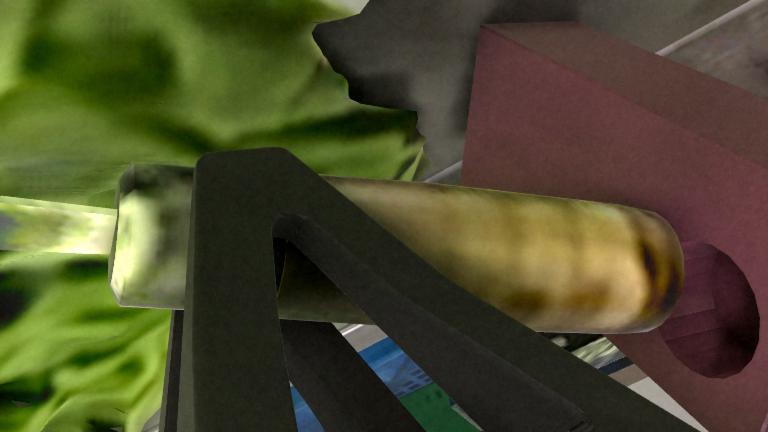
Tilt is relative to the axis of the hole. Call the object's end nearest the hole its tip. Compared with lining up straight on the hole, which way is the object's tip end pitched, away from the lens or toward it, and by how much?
Away from the lens, 3.6°
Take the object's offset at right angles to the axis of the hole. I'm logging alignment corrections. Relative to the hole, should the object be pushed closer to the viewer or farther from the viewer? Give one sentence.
It should be pushed closer to the viewer.
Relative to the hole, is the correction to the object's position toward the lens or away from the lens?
Toward the lens
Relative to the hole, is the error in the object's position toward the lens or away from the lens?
Away from the lens
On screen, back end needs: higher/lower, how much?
Lower, 11.7°
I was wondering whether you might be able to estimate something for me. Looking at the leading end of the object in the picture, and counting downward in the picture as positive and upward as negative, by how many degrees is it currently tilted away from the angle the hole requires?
+11.7°
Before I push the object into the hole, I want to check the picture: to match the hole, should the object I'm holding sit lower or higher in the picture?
lower
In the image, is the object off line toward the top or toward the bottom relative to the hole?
Toward the top
